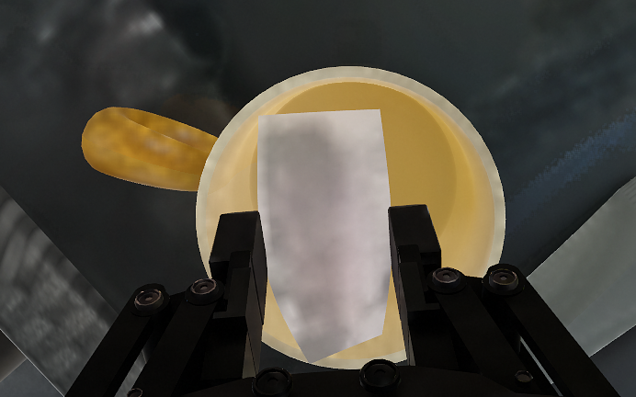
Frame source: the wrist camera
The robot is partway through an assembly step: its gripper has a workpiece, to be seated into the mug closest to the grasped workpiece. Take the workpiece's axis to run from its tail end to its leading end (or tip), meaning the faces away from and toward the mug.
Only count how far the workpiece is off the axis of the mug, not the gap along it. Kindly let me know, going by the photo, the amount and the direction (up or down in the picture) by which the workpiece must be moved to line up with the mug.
Down, 4.8 mm
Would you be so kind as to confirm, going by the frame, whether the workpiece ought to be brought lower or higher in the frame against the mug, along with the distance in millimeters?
Lower, 4.8 mm
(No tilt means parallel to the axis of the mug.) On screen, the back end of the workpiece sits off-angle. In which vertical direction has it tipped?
Up
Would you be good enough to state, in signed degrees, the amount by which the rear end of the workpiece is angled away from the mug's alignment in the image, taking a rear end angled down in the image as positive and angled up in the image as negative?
-15°
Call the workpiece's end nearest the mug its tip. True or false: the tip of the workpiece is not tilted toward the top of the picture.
True
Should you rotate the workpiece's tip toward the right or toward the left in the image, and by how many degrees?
Toward the right, 2°
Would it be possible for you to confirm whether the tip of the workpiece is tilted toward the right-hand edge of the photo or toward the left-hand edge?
It is tilted toward the left-hand edge.
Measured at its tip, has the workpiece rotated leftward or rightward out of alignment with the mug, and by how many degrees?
Leftward, 2°
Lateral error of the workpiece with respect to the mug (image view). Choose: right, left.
Left
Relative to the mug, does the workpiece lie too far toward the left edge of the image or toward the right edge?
It lies too far toward the left edge.
